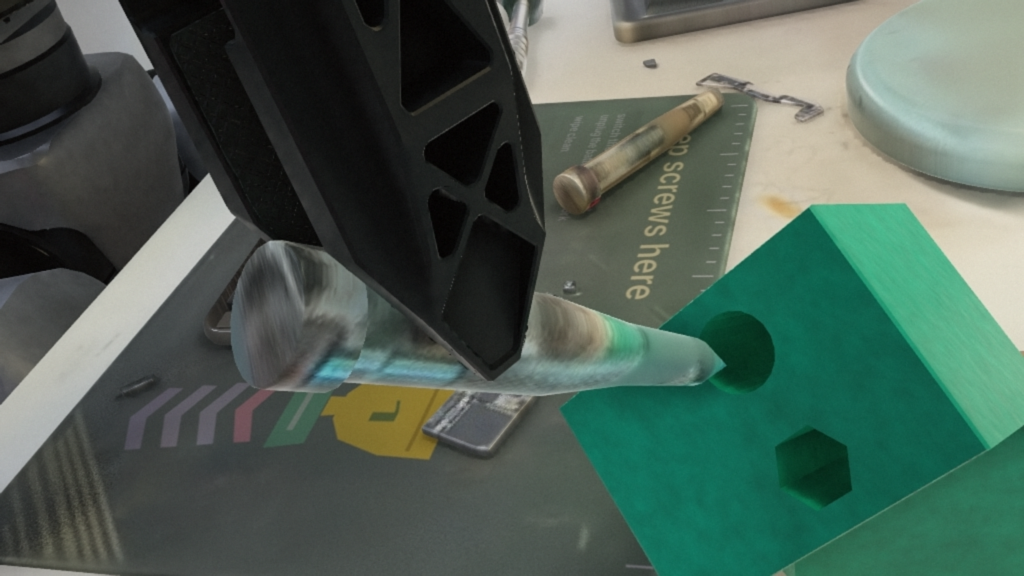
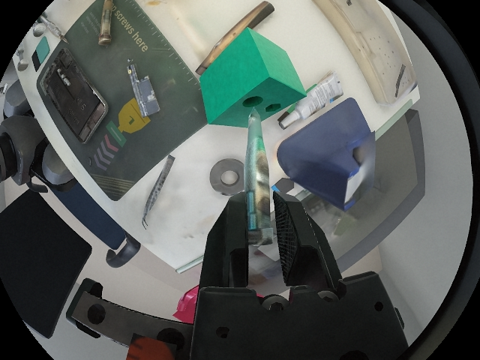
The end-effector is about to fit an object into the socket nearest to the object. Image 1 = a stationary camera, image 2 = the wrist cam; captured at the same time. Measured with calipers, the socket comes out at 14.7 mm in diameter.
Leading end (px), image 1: (726, 365)
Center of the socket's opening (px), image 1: (735, 352)
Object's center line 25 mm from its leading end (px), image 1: (629, 354)
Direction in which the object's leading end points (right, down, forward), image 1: [0.75, 0.12, 0.65]
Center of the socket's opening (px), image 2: (252, 102)
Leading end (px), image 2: (253, 106)
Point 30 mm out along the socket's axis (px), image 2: (264, 141)
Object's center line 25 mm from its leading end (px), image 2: (255, 138)
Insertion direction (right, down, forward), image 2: [-0.23, -0.97, 0.08]
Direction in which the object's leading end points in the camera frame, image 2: [-0.01, -0.98, 0.22]
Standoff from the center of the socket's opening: 0.003 m
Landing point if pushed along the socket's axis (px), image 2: (252, 103)
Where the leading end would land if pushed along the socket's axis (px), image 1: (734, 363)

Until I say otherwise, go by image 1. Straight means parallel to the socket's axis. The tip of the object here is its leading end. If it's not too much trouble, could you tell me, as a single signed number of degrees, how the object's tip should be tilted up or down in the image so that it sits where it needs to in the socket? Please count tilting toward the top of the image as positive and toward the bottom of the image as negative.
+13°

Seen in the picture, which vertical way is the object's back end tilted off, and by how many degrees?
Up, 13°

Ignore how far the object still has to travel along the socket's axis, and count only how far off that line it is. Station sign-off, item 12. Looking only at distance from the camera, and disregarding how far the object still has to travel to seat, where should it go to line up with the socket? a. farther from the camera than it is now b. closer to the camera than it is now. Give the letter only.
b

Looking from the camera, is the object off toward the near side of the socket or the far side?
Far side

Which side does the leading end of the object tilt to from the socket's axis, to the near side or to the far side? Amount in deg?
Near side, 8°

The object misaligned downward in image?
Yes

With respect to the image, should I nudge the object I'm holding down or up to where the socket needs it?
up

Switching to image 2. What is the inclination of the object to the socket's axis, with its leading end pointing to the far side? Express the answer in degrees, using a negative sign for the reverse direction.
10

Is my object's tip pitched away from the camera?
Yes.

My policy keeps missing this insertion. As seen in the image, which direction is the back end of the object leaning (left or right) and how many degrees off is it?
Left, 11 degrees

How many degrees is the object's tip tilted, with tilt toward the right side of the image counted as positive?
11°
